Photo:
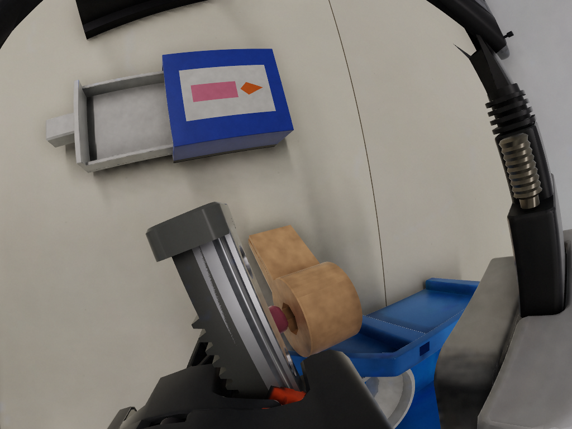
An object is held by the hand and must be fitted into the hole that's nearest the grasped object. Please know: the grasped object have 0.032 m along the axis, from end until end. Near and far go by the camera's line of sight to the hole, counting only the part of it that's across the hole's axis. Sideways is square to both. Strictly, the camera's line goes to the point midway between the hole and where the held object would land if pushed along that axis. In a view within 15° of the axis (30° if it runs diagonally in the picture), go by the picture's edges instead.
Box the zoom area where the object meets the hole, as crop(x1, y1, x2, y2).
crop(250, 270, 350, 370)
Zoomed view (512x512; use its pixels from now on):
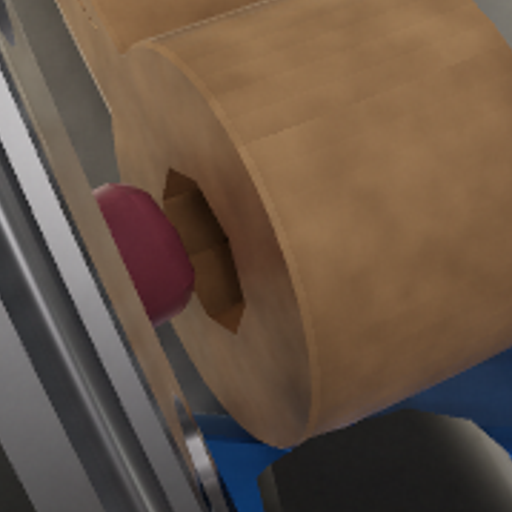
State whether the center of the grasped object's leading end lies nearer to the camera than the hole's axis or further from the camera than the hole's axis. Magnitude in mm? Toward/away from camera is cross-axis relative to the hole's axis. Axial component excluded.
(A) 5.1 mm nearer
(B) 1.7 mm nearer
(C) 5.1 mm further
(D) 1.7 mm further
D
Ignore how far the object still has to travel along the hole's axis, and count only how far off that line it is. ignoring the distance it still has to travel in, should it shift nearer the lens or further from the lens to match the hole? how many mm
nearer the lens, 1.7 mm
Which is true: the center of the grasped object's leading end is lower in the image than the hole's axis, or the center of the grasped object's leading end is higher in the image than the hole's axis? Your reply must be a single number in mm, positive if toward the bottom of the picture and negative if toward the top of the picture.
-2.4
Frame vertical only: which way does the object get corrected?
Toward the bottom
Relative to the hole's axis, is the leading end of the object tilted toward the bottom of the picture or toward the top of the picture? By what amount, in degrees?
Up, 9 degrees
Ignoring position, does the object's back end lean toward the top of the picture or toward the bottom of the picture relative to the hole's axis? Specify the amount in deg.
Down, 9 degrees
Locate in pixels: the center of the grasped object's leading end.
(161, 238)
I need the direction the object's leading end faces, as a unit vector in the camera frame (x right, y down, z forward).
[0.83, -0.35, 0.44]
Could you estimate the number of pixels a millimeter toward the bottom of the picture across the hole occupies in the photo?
10.6
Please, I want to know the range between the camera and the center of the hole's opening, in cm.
13.9 cm
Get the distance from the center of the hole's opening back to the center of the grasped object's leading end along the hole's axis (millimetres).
2.7 mm
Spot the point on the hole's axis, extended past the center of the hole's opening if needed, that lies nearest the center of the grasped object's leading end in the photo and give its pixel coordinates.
(175, 260)
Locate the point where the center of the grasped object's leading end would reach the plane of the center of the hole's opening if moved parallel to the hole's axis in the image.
(187, 228)
